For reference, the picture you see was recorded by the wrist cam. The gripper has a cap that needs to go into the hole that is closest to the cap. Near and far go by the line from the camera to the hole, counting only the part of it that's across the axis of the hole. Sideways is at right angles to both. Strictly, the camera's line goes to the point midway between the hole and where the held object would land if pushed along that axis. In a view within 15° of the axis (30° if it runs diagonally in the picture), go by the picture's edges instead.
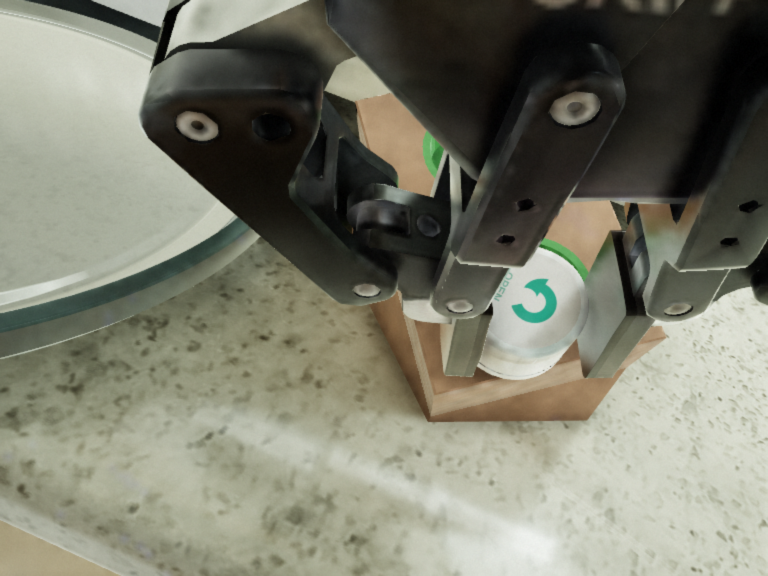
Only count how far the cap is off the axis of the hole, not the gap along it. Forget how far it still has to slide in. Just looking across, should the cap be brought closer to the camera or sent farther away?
farther away
